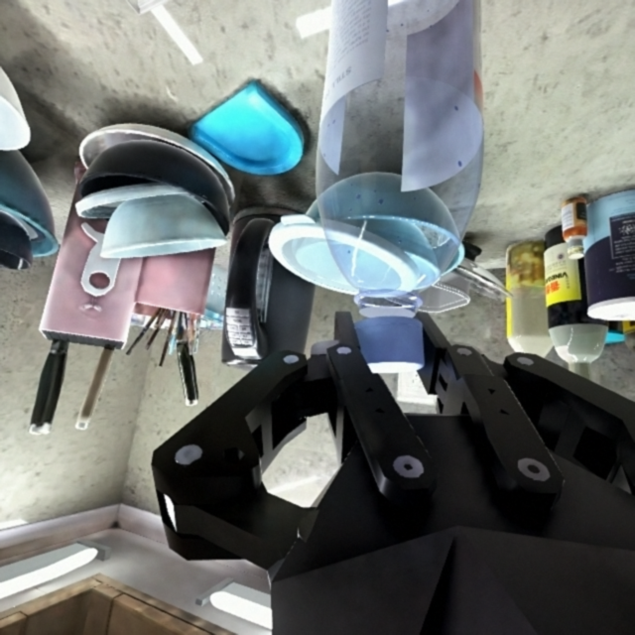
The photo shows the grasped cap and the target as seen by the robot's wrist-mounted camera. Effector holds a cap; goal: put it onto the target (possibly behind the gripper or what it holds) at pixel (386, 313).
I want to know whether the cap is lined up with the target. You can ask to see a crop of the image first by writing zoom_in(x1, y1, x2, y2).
zoom_in(330, 290, 430, 390)
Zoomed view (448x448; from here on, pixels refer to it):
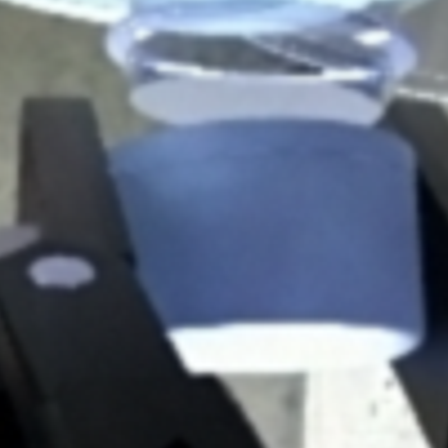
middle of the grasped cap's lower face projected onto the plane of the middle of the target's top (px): (255, 98)
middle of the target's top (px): (254, 107)
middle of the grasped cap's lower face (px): (252, 162)
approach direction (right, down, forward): [0.10, -0.97, 0.23]
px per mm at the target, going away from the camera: 2.5
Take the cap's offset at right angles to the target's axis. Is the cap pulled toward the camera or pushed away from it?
pulled
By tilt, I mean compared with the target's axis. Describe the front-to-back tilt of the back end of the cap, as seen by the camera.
Leaning toward the camera
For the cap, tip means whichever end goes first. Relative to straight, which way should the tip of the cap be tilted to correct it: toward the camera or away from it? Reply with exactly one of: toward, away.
toward
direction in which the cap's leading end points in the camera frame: [0.00, -0.96, 0.29]
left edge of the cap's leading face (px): (95, 168)
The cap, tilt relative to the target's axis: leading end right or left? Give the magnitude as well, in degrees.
left, 6°
